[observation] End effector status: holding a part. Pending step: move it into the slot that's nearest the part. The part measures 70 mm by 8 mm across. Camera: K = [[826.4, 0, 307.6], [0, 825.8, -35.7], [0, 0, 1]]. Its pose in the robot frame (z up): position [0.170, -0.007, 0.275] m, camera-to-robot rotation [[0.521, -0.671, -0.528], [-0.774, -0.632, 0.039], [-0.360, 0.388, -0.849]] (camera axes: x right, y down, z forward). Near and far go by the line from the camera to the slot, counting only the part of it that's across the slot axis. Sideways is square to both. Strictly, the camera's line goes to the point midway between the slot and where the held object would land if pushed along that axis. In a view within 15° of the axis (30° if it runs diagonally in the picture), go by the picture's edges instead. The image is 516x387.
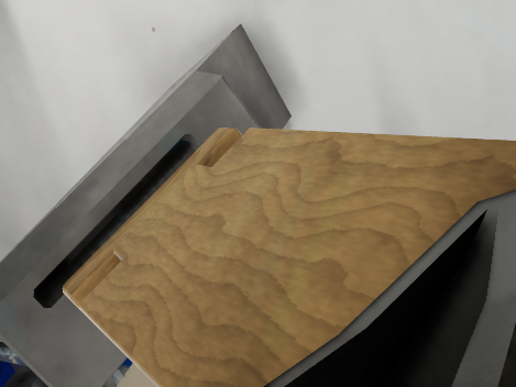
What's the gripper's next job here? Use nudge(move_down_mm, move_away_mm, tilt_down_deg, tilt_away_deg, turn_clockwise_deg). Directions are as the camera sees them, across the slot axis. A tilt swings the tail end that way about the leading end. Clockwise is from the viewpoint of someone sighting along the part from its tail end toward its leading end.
nudge(5.7, -1.1, 1, 11, 0)
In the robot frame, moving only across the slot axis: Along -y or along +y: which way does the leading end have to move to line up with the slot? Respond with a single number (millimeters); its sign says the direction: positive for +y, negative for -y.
-0.3
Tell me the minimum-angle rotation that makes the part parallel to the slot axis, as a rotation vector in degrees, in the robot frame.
[7, 1, -9]
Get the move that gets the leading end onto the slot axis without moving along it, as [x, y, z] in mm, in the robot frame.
[-3.2, -0.3, 4.9]
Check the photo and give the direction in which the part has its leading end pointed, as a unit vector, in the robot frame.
[-0.80, 0.29, -0.52]
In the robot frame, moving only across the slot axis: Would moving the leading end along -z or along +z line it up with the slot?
+z
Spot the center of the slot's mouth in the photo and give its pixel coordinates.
[122, 216]
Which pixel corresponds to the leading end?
[152, 210]
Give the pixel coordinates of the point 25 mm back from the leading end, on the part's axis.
[176, 219]
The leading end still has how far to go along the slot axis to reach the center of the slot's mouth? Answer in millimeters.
14.4 mm
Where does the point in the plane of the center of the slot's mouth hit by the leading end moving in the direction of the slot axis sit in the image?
[133, 201]
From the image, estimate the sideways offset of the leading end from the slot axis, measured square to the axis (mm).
5.9
